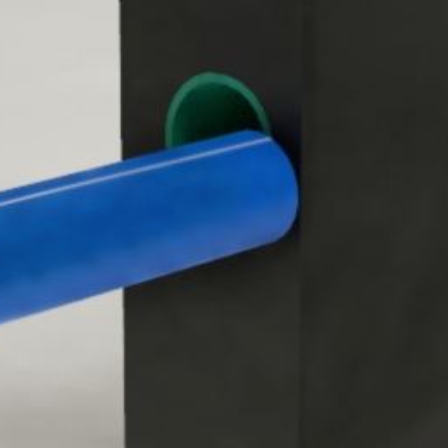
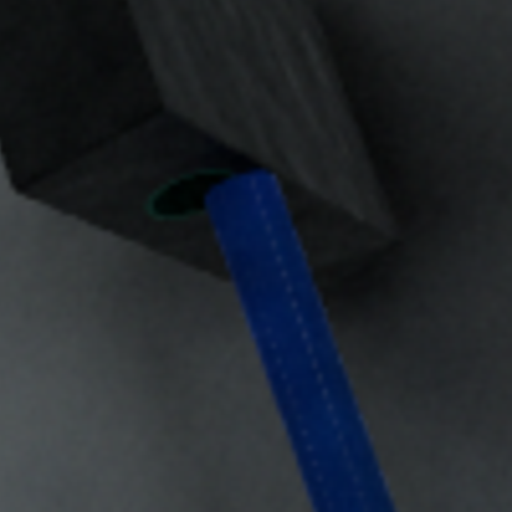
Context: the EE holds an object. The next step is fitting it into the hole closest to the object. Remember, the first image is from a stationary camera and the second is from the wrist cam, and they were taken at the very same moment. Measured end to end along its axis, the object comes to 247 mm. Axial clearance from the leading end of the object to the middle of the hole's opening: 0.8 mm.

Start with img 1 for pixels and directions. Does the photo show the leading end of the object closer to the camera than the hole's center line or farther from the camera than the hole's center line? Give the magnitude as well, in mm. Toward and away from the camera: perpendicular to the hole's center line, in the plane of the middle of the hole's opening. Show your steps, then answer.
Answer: Img 1: leading end at (255, 186), hole at (217, 144)
Img 2: leading end at (240, 188), hole at (192, 194)
Let g be the gap along the axis, d the offset away from img 1's camera, and s the offset downward in img 1
s ≈ 3.4 mm
In img 1 it looks -2.1 mm out along the axis: 0.7 g + 0.72 d - 0.01 s = -2.1
In img 2 it looks 5.0 mm across the axis (right is positive): -0.8 d + 0.59 s = 5.0
Solving: g = 0.9 mm, d = -3.7 mm
Answer: Closer, 3.7 mm

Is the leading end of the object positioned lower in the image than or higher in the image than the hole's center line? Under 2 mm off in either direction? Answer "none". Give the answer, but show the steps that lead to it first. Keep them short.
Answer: Leading end at (255, 186), hole at (217, 144)
Gap along the axis ≈ 0.8 mm
Pushed straight in, it lands at (263, 185)
Its miss has a component of 48.0 px down in the image
Scale that way ≈ 14.29 px/mm
Offset = 48.0 / 14.29 = 3.4 mm
Answer: Lower

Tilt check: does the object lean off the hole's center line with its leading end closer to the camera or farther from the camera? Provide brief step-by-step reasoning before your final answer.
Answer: If it were straight, the object would be seen about 43° from end-on
It's seen about 46° from end-on
Its tail end leans 46 - 43 = 3° farther from the camera, so its leading end points closer to the camera
Answer: Closer
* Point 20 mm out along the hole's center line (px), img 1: (3, 179)
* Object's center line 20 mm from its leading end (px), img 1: (37, 248)
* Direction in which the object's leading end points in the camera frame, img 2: [-0.35, -0.92, 0.19]
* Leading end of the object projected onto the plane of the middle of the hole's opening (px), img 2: (237, 182)
